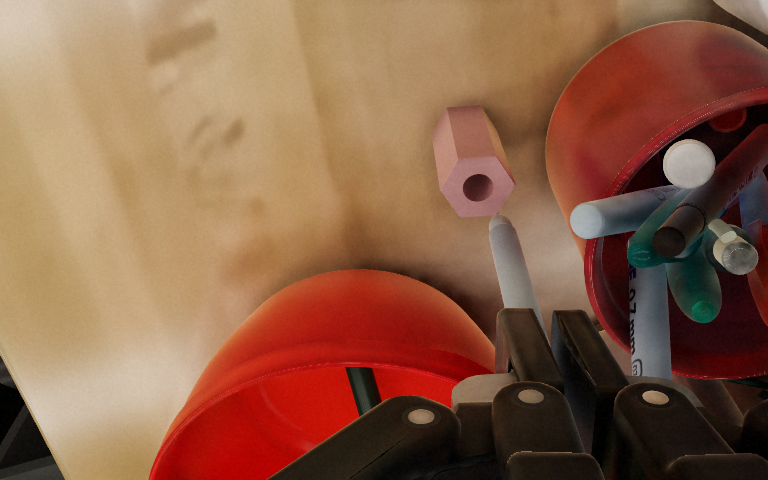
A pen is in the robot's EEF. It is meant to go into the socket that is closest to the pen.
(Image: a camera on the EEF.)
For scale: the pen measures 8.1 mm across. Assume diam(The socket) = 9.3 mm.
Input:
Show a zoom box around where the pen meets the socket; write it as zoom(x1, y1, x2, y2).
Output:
zoom(430, 130, 560, 260)
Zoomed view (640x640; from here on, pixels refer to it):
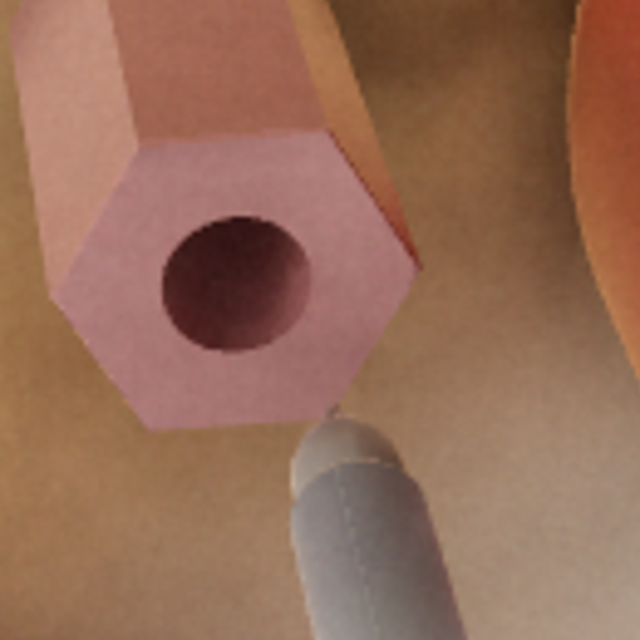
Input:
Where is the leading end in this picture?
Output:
(330, 407)
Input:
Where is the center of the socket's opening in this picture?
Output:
(236, 285)
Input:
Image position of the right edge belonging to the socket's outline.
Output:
(310, 265)
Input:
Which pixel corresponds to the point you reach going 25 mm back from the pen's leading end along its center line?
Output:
(384, 617)
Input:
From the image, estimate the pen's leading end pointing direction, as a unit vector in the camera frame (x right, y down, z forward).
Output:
[0.01, -0.50, 0.87]
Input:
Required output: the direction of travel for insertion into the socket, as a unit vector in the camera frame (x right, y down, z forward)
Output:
[0.00, -0.50, 0.87]
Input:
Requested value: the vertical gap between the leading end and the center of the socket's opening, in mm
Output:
4 mm
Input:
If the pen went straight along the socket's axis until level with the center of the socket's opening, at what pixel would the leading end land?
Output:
(322, 380)
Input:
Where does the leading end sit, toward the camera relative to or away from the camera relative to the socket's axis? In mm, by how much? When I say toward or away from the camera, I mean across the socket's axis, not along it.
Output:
away, 8 mm
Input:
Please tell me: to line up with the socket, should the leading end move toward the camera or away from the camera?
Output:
toward
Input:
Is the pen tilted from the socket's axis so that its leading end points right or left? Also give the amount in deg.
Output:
right, 1°
